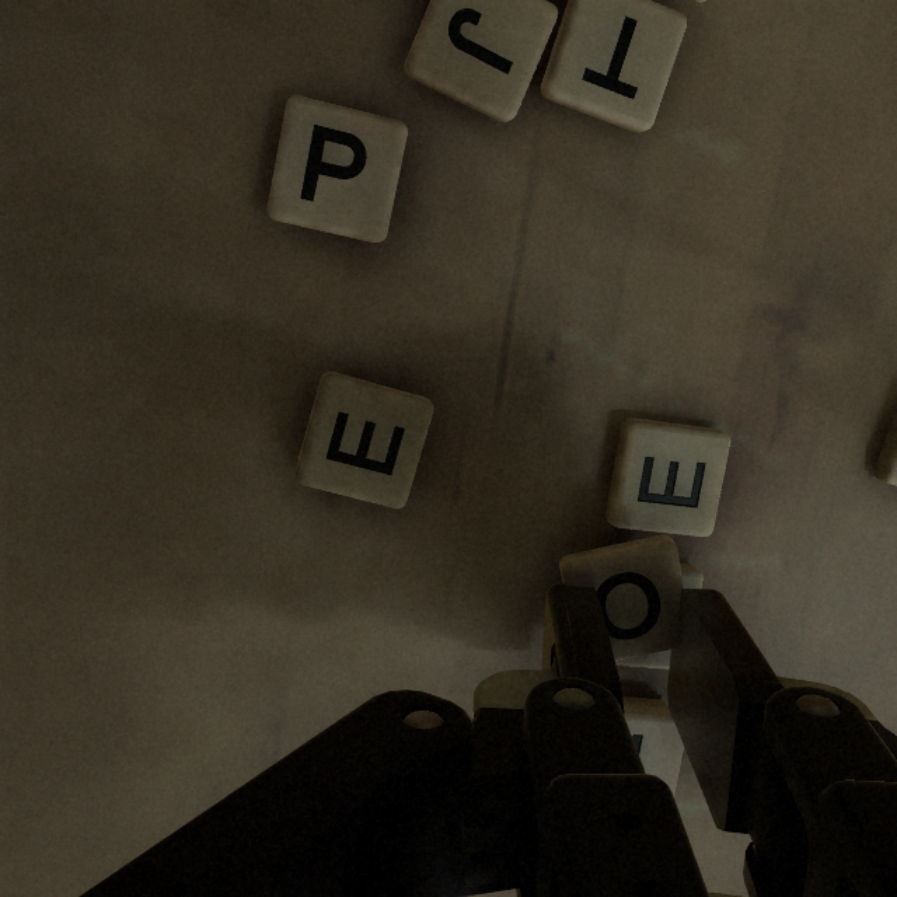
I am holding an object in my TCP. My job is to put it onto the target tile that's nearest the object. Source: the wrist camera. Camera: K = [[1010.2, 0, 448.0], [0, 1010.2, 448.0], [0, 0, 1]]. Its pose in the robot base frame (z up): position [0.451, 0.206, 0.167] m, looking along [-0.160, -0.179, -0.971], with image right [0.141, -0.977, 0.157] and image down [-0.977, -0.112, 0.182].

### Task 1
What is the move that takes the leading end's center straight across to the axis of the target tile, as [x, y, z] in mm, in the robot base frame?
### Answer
[-5.8, -7.8, 0.0]
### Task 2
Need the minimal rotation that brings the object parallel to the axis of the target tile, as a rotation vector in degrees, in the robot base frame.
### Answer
[6, 5, 0]
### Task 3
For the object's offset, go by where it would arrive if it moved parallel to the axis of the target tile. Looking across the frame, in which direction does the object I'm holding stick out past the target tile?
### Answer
To the left.
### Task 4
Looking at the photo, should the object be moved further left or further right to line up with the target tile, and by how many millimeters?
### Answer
Further right, 6.9 mm
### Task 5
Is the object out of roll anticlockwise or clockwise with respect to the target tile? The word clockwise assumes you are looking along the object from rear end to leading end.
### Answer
Anticlockwise
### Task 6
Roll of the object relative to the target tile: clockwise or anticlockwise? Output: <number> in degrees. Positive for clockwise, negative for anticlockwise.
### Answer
-21
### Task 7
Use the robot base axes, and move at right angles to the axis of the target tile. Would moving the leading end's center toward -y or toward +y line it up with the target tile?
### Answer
-y
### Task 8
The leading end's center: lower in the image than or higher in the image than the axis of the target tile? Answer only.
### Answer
Higher
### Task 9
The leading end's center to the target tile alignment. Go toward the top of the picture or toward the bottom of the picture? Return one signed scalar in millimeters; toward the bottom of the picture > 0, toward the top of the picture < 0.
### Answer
+6.8
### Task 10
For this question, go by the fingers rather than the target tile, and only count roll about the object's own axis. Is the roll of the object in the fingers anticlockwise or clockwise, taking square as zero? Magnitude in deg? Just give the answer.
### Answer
14° anticlockwise
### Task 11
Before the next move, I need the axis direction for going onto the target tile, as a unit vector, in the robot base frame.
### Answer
[0.00, 0.00, -1.00]
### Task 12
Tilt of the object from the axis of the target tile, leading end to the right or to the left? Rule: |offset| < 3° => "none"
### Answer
Right
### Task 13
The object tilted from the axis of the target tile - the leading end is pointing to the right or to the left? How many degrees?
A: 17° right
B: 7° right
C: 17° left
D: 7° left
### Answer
B
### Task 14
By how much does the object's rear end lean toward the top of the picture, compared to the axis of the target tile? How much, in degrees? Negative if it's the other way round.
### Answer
-4
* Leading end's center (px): (623, 596)
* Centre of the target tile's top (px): (646, 618)
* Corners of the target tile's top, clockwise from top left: (604, 561), (707, 571), (687, 673), (586, 665)
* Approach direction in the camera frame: [-0.16, -0.18, 0.97]
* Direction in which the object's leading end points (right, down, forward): [-0.04, -0.25, 0.97]
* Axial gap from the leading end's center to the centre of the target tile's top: 7.1 mm
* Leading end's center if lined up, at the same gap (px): (661, 632)
